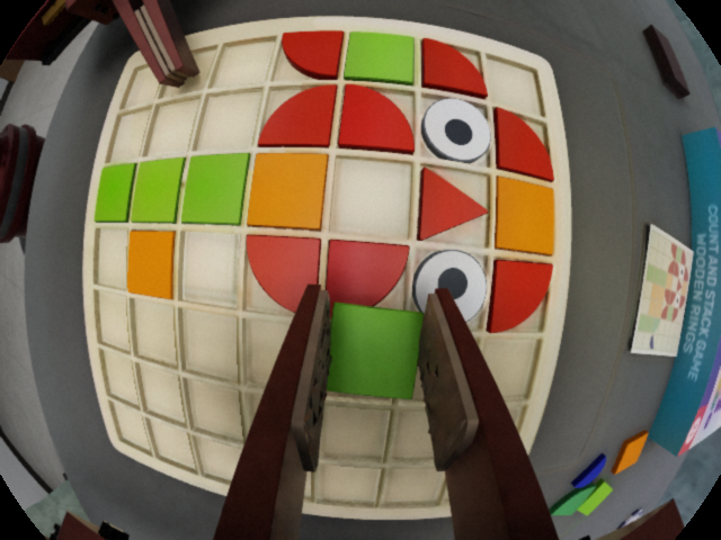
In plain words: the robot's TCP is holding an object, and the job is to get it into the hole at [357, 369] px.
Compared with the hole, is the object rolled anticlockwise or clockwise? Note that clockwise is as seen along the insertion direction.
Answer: Clockwise
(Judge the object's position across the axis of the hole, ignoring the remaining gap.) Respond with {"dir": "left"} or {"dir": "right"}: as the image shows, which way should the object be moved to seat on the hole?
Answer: {"dir": "left"}
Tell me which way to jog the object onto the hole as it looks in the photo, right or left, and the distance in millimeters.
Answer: Left, 5 millimeters
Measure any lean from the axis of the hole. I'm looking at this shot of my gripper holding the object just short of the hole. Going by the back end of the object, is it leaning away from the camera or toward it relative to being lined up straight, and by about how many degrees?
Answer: Toward the camera, 8°
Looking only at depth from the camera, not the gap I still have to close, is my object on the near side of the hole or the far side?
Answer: It's on the near side.
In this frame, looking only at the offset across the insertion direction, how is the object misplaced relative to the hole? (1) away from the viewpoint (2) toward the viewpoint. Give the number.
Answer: 2
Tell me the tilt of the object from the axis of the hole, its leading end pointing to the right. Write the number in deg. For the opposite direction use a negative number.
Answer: -1
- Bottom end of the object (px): [373, 350]
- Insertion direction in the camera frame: [0.01, -0.04, 1.00]
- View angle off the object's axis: 10°
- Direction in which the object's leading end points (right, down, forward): [-0.01, 0.11, 0.99]
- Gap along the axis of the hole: 0.010 m
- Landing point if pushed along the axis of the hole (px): [371, 340]
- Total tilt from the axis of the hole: 9°
